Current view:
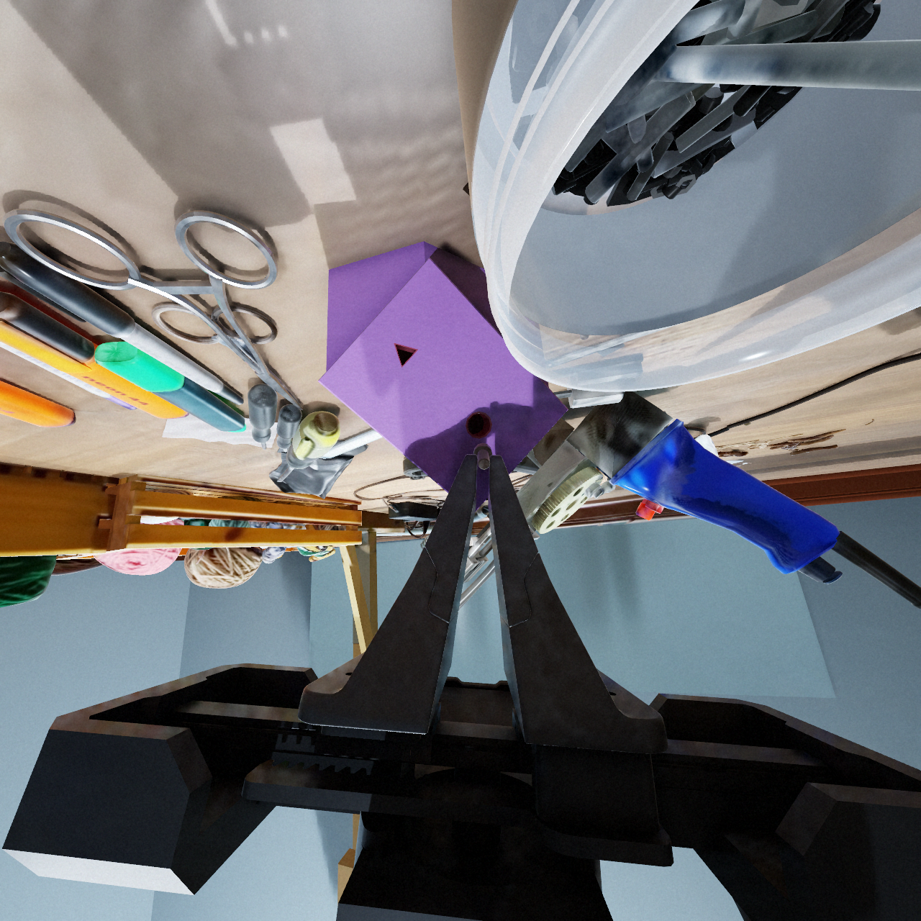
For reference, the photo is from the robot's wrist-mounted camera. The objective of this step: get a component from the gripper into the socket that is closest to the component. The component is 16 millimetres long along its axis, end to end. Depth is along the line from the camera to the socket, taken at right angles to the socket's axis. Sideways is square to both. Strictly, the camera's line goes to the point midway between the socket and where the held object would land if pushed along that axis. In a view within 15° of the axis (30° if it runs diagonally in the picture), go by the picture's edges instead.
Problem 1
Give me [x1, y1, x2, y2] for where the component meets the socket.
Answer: [420, 370, 540, 490]
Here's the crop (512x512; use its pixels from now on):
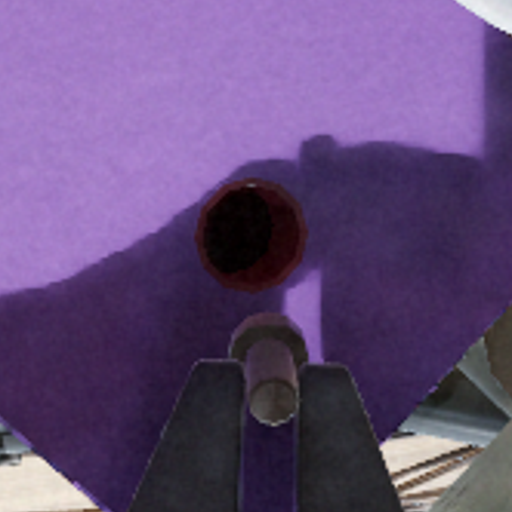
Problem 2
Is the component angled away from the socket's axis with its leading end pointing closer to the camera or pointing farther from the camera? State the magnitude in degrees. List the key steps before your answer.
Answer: Leading end at (267, 347)
10 mm back along its center line: (271, 379)
If it were straight, that would be at (299, 366)
The difference has a component of 19.0 px closer to the camera
At about 11.85 px/mm, that's 19.0 / 11.85 = 1.6 mm
Its tail end leans asin(1.6 / 10) = 9° that way, so its leading end points farther from the camera
Answer: farther, 9°
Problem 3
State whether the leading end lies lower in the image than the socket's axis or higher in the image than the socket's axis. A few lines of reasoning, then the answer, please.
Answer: Leading end at (267, 347), socket at (251, 235)
Gap along the axis ≈ 10.6 mm
Pushed straight in, it lands at (238, 330)
Its miss has a component of 91.4 px down in the image
Scale that way ≈ 10.67 px/mm
Offset = 91.4 / 10.67 = 8.6 mm
Answer: lower
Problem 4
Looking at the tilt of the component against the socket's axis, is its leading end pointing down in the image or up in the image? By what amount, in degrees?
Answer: up, 11°
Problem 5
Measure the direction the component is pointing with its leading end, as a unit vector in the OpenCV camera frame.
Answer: [0.03, -0.28, 0.96]
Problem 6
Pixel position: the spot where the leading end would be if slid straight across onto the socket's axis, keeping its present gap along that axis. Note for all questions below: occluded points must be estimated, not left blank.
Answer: (282, 245)
